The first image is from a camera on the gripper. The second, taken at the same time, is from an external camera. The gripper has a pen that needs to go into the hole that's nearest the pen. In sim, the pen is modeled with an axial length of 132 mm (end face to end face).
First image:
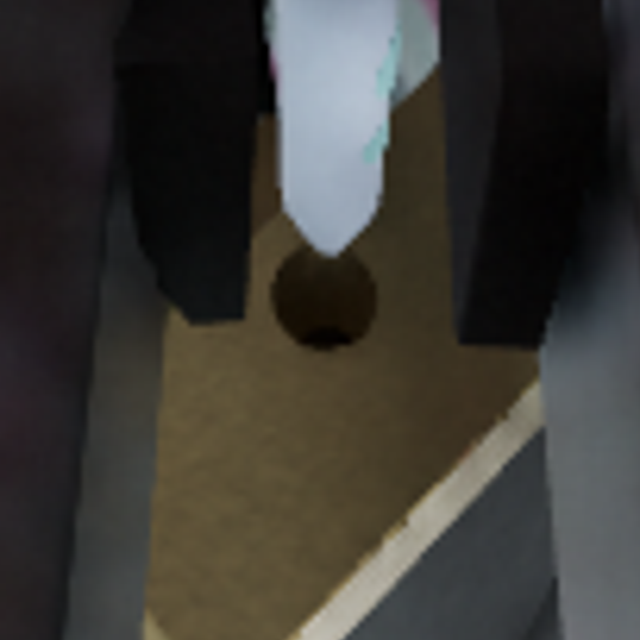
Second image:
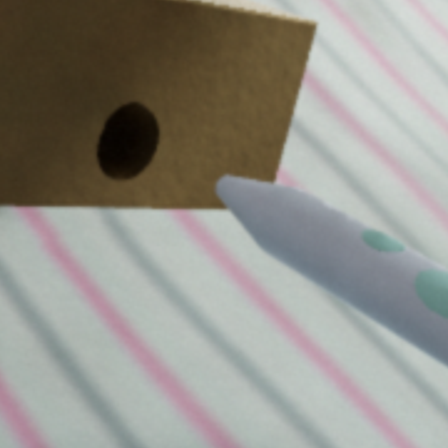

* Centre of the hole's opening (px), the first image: [324, 296]
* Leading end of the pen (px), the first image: [328, 239]
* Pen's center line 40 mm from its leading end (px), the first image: [336, 46]
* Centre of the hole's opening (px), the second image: [128, 141]
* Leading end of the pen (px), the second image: [224, 186]
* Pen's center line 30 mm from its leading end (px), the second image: [390, 284]
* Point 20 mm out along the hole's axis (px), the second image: [226, 188]
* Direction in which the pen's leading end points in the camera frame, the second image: [-0.58, -0.33, 0.75]
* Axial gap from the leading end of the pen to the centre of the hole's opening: 20.2 mm
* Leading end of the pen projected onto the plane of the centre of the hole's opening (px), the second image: [126, 139]
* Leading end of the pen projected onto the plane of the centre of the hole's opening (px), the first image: [330, 294]

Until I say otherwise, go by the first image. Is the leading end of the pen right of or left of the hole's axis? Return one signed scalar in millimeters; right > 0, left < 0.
+0.7

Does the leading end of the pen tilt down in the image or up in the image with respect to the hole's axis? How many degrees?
Down, 4.7 degrees

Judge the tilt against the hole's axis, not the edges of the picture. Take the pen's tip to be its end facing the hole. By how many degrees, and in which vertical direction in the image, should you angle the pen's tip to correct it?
4.7° up

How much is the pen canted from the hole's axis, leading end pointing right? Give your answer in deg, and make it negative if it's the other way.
-1.7

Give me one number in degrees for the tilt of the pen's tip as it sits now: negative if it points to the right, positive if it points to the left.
+1.7°

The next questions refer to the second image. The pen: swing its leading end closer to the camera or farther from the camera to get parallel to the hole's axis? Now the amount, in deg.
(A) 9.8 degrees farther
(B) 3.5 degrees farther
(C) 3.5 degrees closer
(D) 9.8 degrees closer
C
